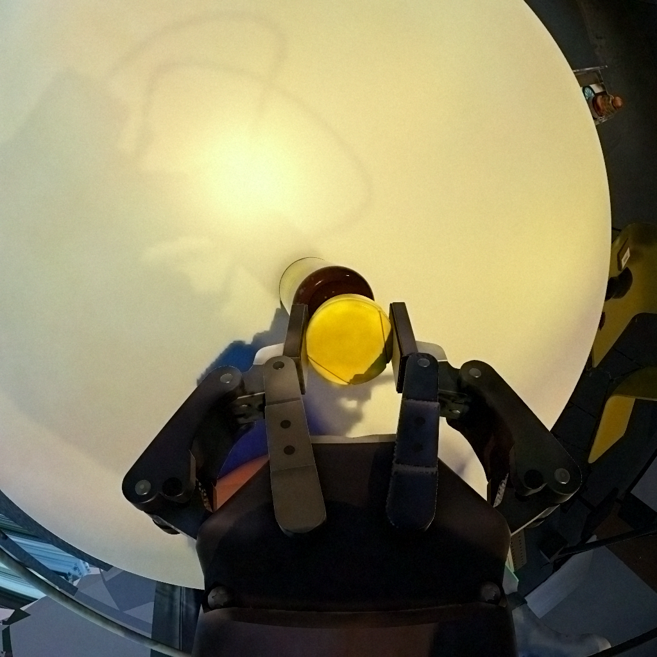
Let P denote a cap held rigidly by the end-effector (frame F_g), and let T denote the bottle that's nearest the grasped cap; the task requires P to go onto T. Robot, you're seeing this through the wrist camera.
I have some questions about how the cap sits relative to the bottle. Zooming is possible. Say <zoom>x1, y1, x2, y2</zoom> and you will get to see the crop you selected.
<zoom>280, 260, 420, 400</zoom>
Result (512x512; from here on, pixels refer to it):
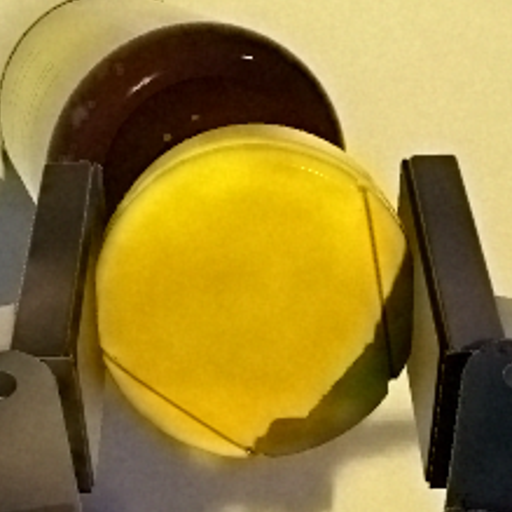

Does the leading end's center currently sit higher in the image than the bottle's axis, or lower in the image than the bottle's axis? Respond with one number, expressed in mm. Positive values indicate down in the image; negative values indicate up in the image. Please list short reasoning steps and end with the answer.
Leading end at (255, 272), bottle at (247, 219)
Gap along the axis ≈ 10.5 mm
Pushed straight on, it lands at (232, 251)
Its miss has a component of 31.0 px down in the image
Scale that way ≈ 6.99 px/mm
Offset = 31.0 / 6.99 = 4.4 mm
Answer: 4.4

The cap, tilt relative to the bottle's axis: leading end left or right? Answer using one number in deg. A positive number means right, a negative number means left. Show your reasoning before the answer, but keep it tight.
Leading end at (255, 272)
10 mm back along its center line: (255, 297)
If it were straight, that would be at (279, 296)
The difference has a component of 23.2 px left
At about 7.74 px/mm, that's 23.2 / 7.74 = 3.0 mm
Its tail end leans asin(3.0 / 10) = 17° that way, so its leading end points right
Answer: 17

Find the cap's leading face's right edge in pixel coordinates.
(405, 275)

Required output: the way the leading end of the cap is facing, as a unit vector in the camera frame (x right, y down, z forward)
[0.06, -0.28, 0.96]

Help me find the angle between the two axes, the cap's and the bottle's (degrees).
17
